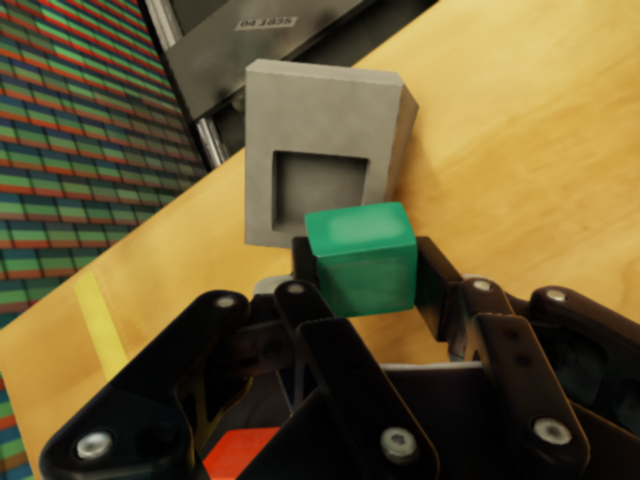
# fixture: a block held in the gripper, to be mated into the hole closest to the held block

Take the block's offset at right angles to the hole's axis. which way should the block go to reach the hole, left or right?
left
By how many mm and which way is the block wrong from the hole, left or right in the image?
15 mm right
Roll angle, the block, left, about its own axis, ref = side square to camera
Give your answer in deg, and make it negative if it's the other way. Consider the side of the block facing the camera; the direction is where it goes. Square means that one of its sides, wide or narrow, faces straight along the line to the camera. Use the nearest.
-6
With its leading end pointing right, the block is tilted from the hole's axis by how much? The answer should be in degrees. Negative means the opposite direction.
-8
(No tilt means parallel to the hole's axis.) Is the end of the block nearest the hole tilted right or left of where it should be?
left
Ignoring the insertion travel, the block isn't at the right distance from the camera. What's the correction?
Bring it closer to the camera.
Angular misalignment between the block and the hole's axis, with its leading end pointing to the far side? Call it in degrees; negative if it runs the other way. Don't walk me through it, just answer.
-13
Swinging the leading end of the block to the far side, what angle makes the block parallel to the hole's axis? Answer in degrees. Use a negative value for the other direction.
13
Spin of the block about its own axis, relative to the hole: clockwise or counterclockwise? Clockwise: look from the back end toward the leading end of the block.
counterclockwise
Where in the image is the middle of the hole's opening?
(318, 196)
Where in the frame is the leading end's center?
(354, 240)
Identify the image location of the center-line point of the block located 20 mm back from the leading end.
(361, 278)
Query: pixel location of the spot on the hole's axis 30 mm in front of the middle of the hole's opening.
(313, 229)
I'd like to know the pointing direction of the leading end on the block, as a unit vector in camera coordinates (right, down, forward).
[-0.07, -0.66, 0.75]
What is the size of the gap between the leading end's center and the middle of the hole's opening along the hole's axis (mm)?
21 mm
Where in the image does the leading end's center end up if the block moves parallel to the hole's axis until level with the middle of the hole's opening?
(353, 216)
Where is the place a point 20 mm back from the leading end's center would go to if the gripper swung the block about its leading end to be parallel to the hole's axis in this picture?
(355, 268)
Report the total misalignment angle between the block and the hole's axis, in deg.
15°
